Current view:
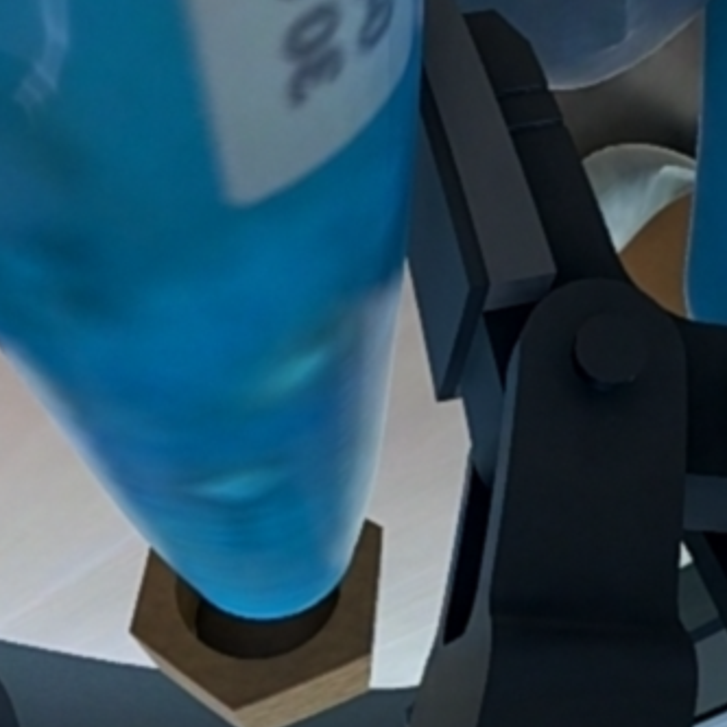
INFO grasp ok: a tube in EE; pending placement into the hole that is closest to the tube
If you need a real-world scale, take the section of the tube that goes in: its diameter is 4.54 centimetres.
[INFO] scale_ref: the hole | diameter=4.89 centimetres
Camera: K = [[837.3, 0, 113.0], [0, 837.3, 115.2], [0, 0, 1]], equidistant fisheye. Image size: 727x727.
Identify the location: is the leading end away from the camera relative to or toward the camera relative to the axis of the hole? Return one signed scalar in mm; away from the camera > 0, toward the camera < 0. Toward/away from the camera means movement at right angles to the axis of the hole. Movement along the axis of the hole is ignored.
-5.7

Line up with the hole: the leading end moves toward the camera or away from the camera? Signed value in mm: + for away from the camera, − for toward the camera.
5.7

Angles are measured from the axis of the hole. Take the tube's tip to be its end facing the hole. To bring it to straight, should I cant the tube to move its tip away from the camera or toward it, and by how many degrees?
Tip toward the camera, 10.1°

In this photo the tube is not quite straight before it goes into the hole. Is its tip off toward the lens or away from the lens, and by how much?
Away from the lens, 10.1°
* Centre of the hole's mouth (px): (257, 582)
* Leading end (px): (267, 534)
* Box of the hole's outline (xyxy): [175, 509, 341, 659]
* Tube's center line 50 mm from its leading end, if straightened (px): (241, 436)
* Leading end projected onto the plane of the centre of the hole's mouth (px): (282, 593)
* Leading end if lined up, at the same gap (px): (238, 522)
